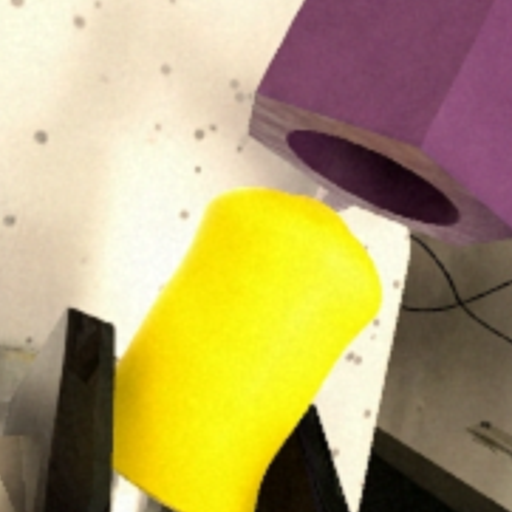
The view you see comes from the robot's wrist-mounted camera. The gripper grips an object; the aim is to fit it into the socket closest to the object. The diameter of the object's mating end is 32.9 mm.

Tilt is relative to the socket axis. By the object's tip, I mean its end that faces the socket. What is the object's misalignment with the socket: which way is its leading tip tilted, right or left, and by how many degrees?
Right, 5 degrees
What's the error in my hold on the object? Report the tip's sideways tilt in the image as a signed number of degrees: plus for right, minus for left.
5°
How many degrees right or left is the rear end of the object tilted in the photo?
5° left.
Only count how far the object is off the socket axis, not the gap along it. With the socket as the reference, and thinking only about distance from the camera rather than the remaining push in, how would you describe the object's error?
Closer to the camera than the target
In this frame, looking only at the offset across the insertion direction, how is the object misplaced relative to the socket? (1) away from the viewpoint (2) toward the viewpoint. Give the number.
2
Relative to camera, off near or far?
Near
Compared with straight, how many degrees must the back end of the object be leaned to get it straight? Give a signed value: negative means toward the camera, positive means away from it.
+7°
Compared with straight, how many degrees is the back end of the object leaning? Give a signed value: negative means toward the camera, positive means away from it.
-7°
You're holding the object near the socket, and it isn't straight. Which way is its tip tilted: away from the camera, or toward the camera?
away
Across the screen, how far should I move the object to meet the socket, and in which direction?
5.0 mm to the right
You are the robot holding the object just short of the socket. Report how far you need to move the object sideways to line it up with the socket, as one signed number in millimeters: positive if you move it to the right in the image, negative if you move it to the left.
+5.0 mm
